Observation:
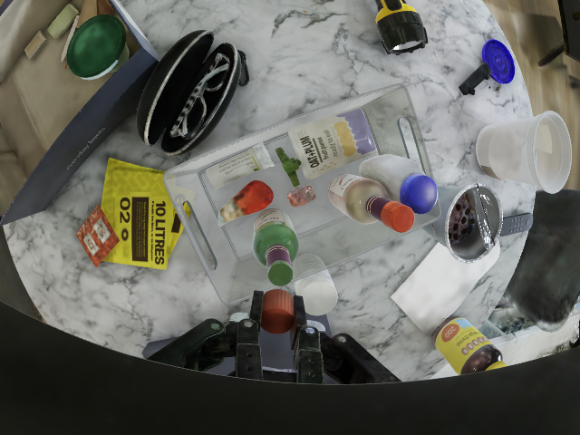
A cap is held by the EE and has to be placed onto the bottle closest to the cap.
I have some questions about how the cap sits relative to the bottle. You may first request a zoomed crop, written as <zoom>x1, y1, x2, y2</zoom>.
<zoom>220, 240, 320, 340</zoom>
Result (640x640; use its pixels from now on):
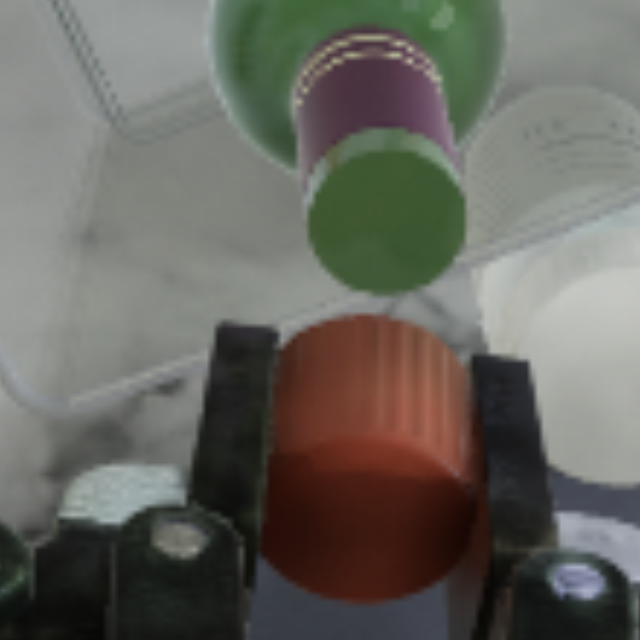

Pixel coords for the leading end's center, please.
[365, 400]

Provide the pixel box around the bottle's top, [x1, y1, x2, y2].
[307, 149, 467, 295]

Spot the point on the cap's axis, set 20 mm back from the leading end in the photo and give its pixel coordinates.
[362, 514]

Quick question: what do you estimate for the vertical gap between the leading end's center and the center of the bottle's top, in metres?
0.0349 m

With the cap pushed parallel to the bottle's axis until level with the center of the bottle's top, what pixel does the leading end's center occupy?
[350, 268]

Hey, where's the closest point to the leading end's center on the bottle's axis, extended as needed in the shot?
[408, 350]

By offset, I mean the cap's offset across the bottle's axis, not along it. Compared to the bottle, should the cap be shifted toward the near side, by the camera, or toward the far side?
Toward the near side, 5.7 mm.

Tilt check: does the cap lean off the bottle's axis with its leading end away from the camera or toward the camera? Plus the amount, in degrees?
Toward, 7°

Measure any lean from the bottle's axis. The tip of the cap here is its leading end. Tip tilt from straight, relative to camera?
7° toward the camera.

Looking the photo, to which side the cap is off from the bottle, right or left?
Left

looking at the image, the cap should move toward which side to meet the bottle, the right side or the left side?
the right side

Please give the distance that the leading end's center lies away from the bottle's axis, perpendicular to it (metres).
0.0079 m
